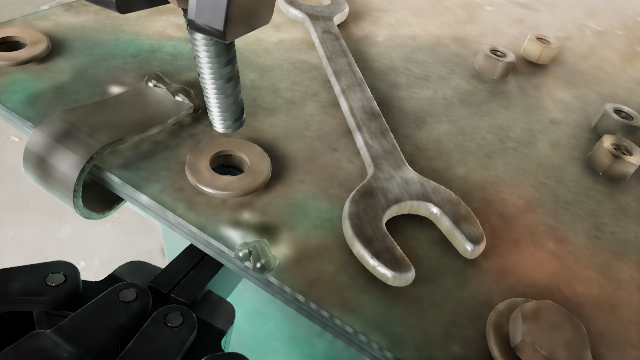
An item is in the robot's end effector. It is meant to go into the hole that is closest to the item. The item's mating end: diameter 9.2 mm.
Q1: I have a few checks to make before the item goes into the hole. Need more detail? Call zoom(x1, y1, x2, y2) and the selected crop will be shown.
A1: zoom(100, 0, 360, 260)
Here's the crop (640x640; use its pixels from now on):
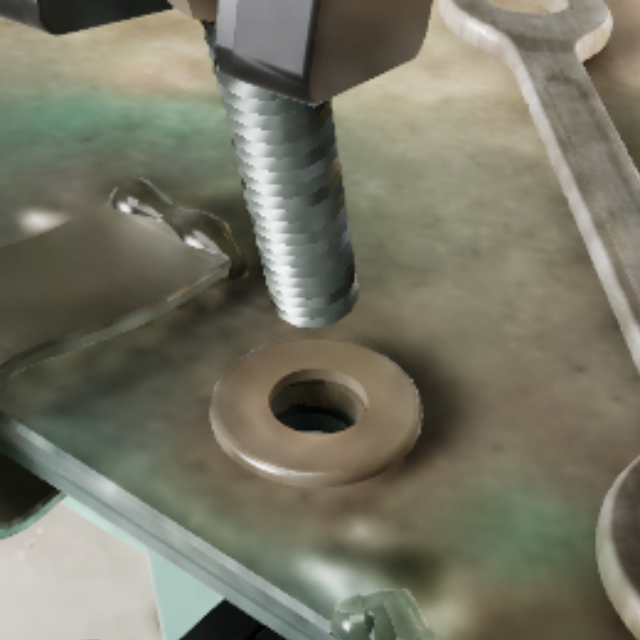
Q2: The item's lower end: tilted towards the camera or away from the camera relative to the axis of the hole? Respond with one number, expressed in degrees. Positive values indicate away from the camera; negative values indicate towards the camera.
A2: 14.4
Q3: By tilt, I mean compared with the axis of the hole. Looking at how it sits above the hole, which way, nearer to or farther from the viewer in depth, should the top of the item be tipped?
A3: Away from the viewer
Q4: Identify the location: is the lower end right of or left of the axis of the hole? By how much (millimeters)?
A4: Left, 0.5 mm
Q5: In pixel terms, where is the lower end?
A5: [316, 297]
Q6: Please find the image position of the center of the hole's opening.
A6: [318, 400]
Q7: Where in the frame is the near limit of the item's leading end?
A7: [316, 332]
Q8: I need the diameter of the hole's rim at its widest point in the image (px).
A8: 99 px
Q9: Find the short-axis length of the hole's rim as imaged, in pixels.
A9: 65 px
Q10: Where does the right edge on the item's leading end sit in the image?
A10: [359, 296]
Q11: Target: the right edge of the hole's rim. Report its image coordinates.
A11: [368, 402]
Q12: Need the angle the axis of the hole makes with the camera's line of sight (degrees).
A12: 47.5 degrees
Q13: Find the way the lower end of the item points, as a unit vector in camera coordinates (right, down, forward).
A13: [-0.05, 0.51, 0.86]
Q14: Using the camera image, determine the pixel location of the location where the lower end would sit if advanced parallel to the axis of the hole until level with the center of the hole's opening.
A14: [313, 399]
